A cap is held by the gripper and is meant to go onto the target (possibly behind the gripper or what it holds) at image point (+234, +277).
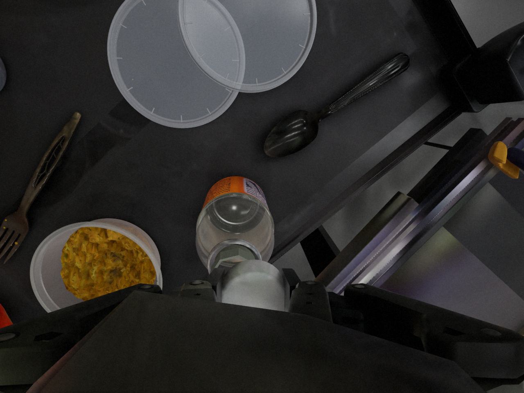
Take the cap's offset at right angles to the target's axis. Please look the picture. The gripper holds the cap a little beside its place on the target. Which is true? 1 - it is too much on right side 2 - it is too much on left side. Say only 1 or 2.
1
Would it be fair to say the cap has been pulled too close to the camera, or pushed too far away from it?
pulled
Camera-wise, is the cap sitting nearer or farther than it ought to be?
nearer
